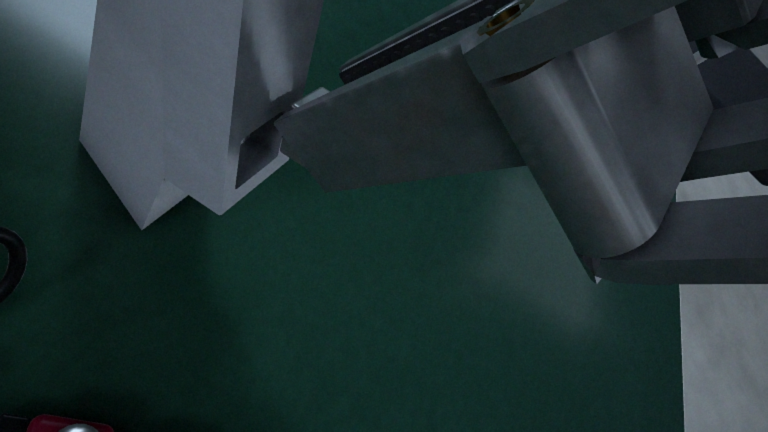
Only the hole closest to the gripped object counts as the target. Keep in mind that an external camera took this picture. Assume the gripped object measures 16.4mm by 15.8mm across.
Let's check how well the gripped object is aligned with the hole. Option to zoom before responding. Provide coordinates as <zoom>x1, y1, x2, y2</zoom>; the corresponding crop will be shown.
<zoom>210, 10, 460, 260</zoom>
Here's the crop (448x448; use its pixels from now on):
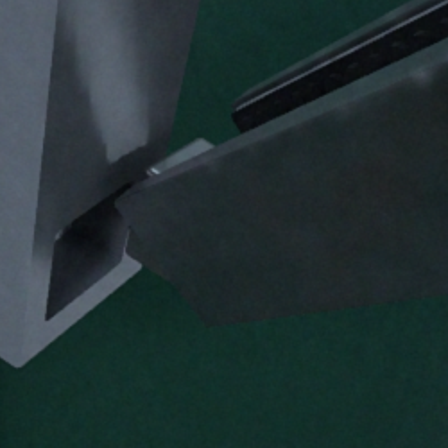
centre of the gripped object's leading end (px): [164, 192]
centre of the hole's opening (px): [91, 249]
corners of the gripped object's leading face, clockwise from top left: [142, 166], [206, 130], [182, 213], [121, 254]
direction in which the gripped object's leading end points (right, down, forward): [-0.83, -0.53, 0.16]
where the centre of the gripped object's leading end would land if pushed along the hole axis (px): [142, 178]

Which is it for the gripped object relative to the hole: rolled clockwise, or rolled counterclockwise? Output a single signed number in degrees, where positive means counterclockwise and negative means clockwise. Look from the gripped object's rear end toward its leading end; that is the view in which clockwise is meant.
-5.0

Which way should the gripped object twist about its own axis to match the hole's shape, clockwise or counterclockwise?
counterclockwise

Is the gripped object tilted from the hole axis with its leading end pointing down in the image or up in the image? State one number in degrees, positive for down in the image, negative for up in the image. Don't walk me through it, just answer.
0.1

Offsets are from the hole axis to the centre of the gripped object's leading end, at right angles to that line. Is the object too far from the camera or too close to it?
Too far from the camera, by 2.2 mm.

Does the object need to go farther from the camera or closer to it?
Closer to the camera, by 2.2 mm.
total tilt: 1.2°
